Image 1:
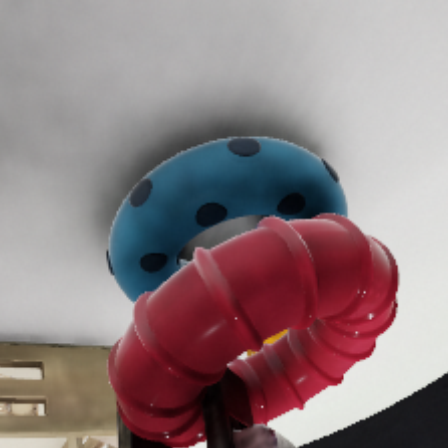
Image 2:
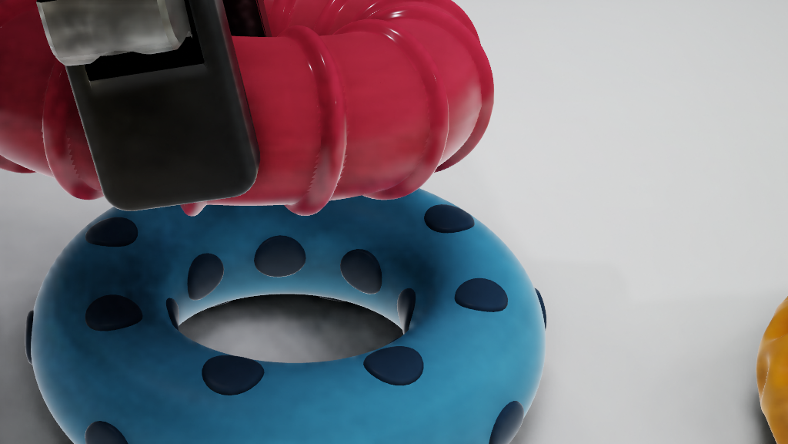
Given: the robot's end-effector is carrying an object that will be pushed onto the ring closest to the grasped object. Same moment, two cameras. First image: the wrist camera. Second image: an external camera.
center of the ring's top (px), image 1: (242, 272)
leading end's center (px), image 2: (213, 146)
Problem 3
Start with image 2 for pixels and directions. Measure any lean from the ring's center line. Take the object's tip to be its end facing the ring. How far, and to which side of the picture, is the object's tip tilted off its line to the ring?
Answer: 3° to the left
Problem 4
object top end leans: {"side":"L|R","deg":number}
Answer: {"side":"R","deg":3}
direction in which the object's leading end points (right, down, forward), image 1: [-0.39, -0.75, 0.54]
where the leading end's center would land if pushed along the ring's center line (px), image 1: (223, 256)
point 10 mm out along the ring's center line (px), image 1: (249, 293)
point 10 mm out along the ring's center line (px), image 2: (292, 211)
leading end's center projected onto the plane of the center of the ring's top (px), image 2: (214, 254)
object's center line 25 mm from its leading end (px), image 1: (277, 373)
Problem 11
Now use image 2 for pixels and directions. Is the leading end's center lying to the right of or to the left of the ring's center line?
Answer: left
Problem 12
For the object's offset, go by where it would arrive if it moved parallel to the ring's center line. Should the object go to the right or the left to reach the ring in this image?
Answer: The right
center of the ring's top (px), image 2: (291, 258)
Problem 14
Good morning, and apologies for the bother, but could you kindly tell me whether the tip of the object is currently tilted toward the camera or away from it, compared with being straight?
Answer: Toward
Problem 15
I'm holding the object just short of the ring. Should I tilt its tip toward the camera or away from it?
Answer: Away from the camera.
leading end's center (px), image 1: (241, 310)
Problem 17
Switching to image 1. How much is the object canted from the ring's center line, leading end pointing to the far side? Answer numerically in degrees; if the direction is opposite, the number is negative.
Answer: 2
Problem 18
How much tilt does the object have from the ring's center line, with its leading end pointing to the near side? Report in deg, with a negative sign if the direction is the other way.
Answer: -2
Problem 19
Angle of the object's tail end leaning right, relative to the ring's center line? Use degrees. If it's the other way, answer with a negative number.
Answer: 11
